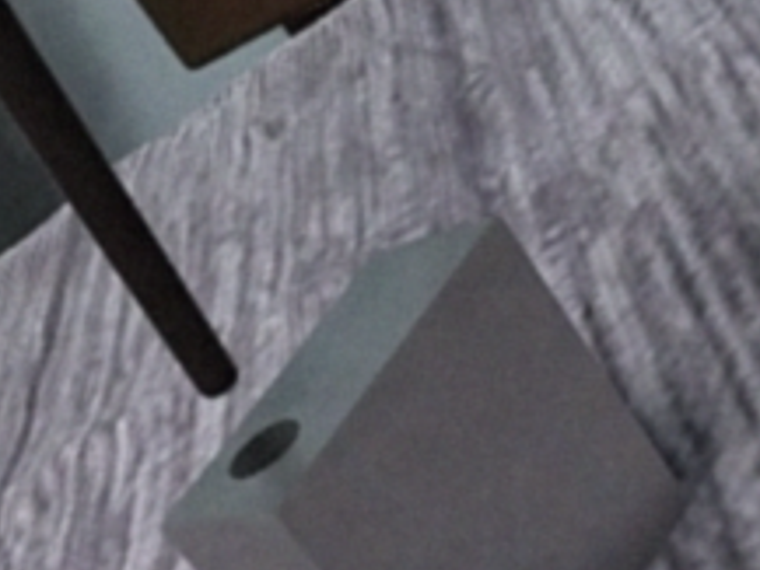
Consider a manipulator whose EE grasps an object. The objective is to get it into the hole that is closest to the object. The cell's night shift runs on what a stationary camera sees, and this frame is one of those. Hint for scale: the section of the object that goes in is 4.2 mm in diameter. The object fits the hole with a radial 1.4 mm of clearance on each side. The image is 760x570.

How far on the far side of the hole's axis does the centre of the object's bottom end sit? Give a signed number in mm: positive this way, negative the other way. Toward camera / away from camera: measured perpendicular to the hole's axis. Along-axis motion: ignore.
+3.3

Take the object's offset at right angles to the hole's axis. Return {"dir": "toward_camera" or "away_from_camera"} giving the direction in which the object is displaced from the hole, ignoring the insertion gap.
{"dir": "away_from_camera"}

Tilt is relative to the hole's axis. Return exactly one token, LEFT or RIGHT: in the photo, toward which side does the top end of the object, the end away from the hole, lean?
RIGHT

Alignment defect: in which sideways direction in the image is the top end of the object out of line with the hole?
Right
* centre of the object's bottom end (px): (223, 388)
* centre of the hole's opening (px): (264, 449)
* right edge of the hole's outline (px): (298, 421)
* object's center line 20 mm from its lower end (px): (88, 182)
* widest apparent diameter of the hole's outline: 87 px
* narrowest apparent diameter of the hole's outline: 33 px
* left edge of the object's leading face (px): (204, 402)
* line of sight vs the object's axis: 71°
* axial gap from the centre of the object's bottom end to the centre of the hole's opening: 5.0 mm
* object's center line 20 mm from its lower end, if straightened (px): (72, 195)
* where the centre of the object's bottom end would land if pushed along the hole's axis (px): (258, 433)
